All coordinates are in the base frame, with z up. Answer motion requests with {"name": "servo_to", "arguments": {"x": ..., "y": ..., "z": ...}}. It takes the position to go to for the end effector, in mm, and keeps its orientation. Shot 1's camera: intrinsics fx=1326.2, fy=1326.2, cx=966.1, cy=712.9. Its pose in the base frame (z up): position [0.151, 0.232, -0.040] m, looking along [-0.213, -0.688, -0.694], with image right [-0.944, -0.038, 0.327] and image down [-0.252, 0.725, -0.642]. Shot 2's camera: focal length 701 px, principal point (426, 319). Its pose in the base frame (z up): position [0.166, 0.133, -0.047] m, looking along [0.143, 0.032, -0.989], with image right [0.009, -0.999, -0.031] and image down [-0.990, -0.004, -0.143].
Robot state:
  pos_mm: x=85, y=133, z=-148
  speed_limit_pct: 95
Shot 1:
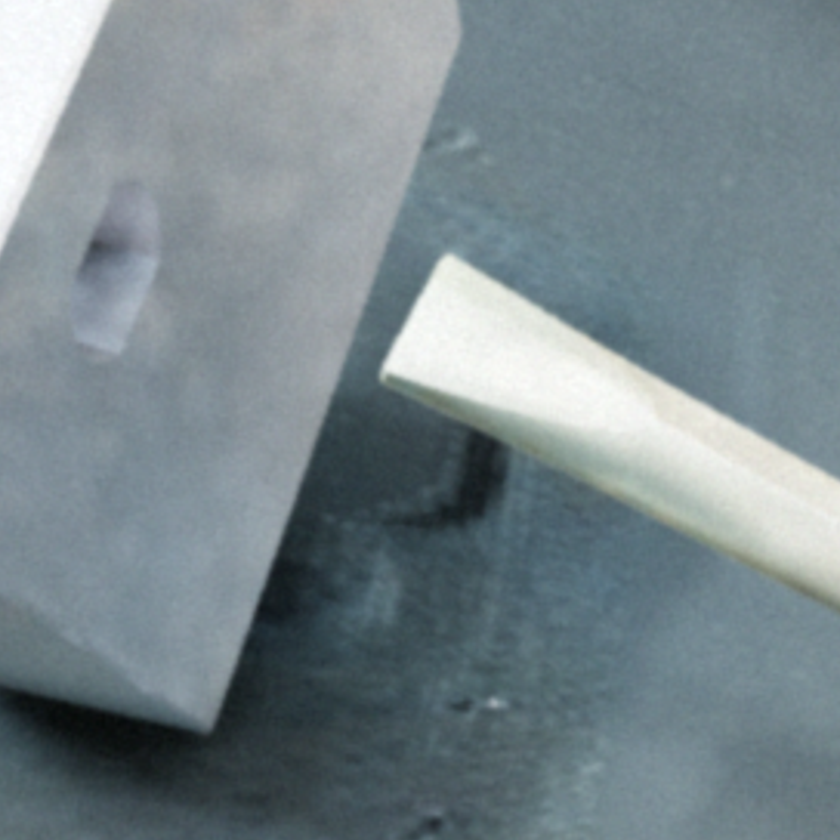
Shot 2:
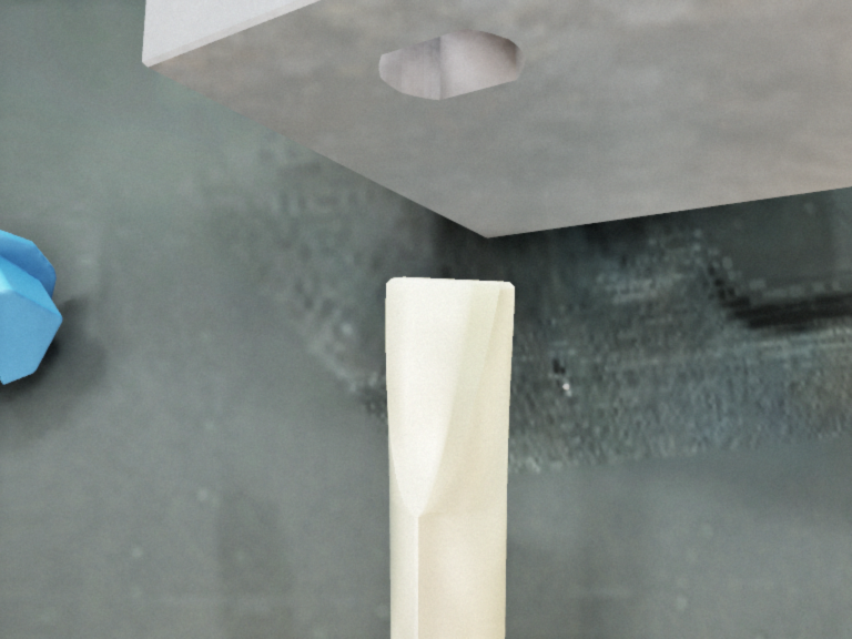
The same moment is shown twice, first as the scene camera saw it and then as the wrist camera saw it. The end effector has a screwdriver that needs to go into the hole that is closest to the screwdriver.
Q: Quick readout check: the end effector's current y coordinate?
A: 133

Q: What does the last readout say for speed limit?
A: 95%

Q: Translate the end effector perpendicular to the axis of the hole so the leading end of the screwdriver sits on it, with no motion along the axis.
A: {"name": "servo_to", "arguments": {"x": 85, "y": 133, "z": -153}}
